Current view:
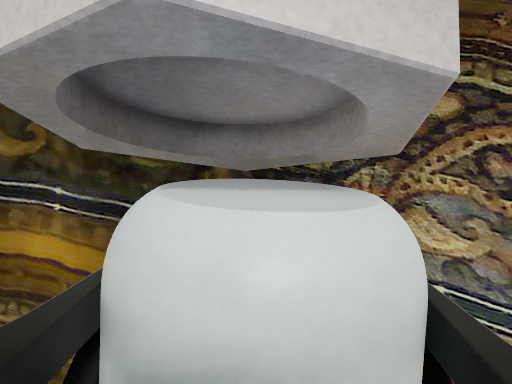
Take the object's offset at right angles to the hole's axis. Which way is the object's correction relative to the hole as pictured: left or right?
Left
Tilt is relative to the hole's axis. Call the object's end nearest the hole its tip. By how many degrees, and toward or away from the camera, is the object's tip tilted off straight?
17 degrees, toward the camera.
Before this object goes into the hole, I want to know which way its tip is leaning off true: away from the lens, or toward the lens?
Toward the lens
